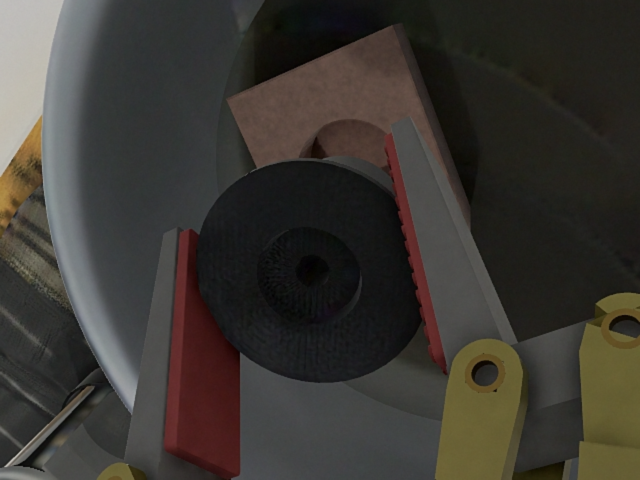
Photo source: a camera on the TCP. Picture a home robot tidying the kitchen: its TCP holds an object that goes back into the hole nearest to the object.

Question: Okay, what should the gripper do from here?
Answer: Shift the object 9.9 mm left and 4.1 mm down in the image. Then slide it straight in.
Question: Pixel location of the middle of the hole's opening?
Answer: (350, 174)
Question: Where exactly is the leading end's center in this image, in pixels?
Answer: (343, 218)
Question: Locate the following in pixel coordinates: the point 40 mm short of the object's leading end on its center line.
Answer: (313, 270)
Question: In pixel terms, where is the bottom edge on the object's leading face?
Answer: (343, 276)
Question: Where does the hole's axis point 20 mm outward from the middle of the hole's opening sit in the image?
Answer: (340, 187)
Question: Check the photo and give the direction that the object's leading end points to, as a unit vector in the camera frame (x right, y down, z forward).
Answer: [0.21, -0.33, 0.92]
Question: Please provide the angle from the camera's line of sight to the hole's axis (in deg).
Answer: 17°
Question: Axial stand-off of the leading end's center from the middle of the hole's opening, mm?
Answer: 67.6 mm
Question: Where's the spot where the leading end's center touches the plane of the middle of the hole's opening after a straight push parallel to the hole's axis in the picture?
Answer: (375, 165)
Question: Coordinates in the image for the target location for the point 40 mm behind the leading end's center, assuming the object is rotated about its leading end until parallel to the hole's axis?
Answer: (312, 270)
